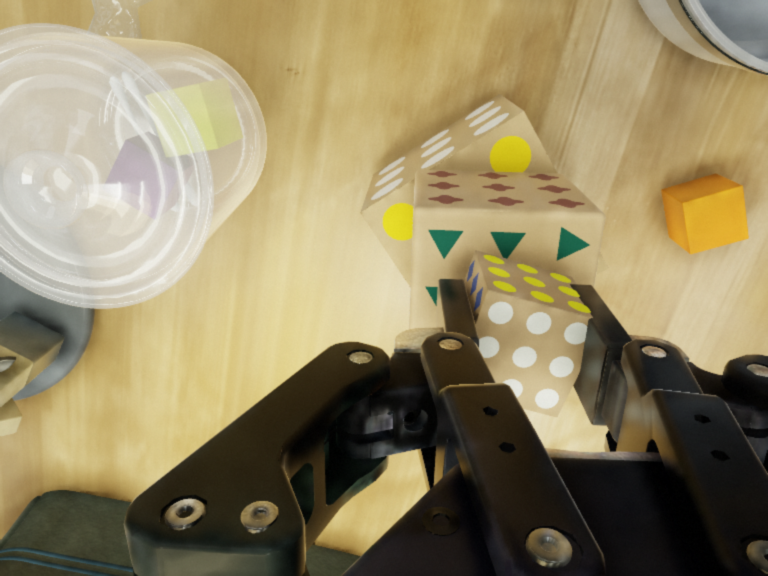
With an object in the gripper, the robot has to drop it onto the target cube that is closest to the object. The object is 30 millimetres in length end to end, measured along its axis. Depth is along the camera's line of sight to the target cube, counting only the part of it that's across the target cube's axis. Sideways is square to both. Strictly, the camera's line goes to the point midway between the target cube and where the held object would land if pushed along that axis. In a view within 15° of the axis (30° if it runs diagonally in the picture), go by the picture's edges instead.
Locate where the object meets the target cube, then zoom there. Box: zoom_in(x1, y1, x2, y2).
zoom_in(350, 140, 720, 510)
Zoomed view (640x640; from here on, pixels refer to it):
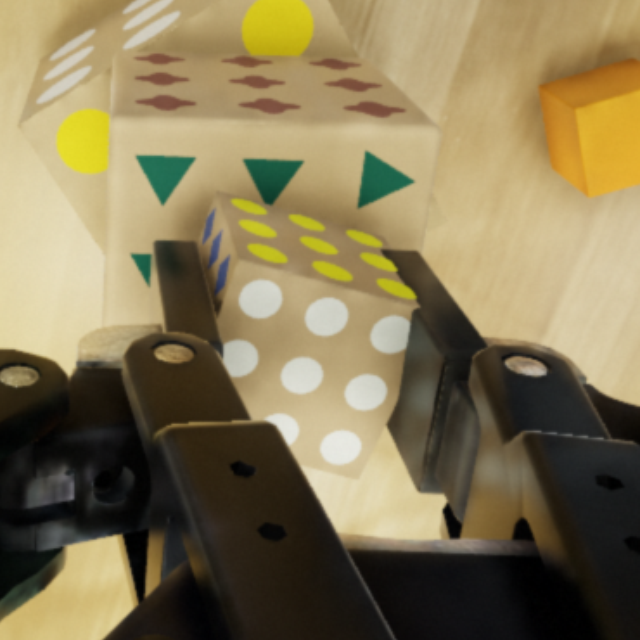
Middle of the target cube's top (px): (261, 274)
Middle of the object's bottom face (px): (269, 290)
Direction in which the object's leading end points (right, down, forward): [0.04, -0.38, 0.92]
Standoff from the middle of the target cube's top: 1.9 mm
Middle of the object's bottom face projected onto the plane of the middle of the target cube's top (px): (268, 285)
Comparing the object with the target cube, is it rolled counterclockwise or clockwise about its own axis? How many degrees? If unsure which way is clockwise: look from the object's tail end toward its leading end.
Clockwise, 14°
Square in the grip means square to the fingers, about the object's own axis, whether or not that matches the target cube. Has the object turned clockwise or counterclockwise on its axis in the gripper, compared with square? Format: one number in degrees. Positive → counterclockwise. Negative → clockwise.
-14
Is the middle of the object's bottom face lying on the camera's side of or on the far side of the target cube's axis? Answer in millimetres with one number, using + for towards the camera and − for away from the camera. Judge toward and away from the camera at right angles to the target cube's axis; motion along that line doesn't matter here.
-2.5
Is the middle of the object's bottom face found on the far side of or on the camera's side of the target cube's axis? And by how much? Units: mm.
Far side, 2.5 mm
